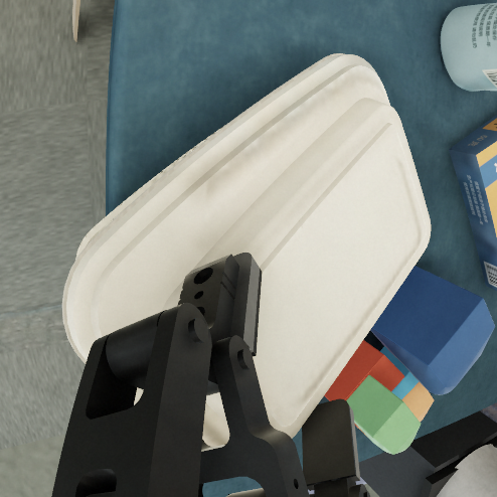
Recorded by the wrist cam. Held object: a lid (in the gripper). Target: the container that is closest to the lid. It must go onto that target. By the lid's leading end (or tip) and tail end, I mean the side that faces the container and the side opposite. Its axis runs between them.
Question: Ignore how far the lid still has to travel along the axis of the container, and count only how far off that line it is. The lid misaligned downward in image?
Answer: Yes
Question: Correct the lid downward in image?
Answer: No
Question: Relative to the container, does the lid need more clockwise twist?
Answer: No.
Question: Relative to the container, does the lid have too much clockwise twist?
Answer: Yes.
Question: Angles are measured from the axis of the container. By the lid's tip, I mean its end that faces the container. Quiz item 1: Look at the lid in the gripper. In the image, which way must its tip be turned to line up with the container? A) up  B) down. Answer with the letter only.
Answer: A
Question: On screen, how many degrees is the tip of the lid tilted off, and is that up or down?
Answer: 15°, down
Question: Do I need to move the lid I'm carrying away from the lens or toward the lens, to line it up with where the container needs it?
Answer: I need to move it away from the lens.
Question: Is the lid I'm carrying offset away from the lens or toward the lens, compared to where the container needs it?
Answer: It's offset toward the lens.
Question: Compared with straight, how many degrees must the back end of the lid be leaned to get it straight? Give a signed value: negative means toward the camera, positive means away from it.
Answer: -11°
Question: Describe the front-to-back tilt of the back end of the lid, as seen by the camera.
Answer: Leaning away from the camera
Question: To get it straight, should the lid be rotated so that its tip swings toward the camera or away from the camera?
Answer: Away from the camera
